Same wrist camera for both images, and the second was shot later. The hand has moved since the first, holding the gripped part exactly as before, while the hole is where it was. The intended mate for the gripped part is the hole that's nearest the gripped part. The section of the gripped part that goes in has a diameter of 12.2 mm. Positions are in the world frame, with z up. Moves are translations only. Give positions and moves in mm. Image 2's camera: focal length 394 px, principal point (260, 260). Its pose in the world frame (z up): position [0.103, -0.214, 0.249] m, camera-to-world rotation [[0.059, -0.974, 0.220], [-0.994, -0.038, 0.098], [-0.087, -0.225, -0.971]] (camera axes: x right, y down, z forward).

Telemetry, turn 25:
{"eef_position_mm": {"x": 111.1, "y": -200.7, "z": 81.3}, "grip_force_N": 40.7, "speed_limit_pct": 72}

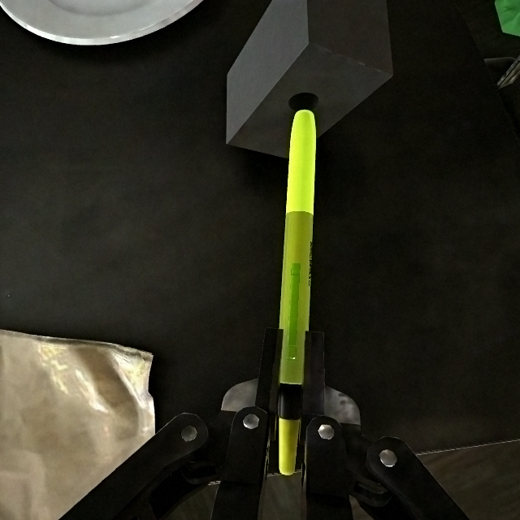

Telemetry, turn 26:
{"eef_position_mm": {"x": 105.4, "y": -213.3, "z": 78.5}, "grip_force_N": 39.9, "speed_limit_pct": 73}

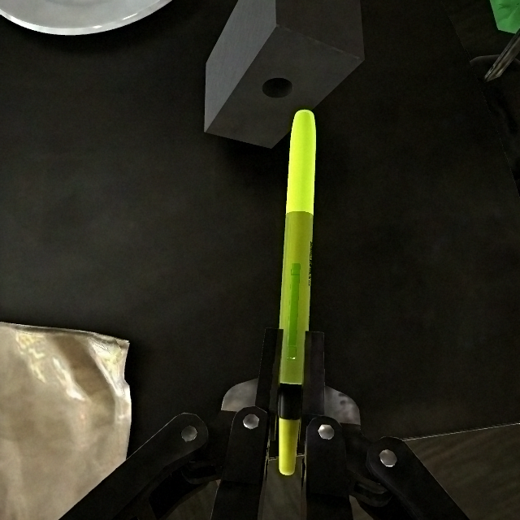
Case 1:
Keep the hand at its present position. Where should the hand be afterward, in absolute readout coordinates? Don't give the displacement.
{"x": 105.4, "y": -213.3, "z": 78.5}
